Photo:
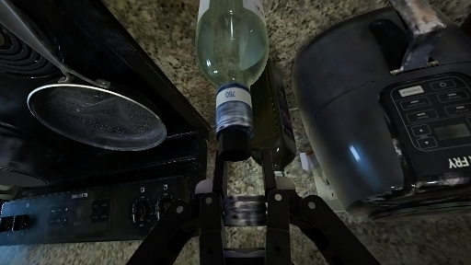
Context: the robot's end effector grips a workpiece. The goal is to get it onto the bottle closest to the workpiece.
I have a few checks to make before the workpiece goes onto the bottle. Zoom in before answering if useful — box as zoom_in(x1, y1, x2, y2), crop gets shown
zoom_in(190, 130, 300, 240)
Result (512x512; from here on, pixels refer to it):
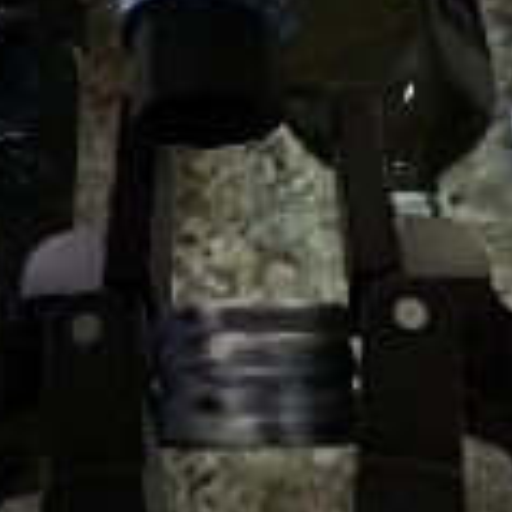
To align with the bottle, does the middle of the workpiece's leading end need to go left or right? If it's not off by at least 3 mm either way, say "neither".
left
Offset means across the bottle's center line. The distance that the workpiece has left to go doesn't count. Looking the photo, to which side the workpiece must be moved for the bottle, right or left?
Left
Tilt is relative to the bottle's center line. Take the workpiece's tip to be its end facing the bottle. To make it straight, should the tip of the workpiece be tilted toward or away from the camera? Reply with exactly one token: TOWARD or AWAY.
AWAY
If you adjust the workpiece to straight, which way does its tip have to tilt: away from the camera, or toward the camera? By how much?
Away from the camera, 4 degrees
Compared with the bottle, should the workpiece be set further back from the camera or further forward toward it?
Further forward
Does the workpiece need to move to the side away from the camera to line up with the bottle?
No
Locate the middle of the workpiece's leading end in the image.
(252, 313)
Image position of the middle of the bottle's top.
(209, 120)
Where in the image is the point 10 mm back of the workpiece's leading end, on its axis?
(255, 385)
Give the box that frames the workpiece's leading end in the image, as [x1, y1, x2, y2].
[153, 296, 352, 327]
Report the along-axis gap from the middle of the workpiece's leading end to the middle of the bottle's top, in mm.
27 mm
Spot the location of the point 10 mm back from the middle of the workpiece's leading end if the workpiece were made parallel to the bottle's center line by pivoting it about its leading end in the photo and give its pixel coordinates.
(256, 384)
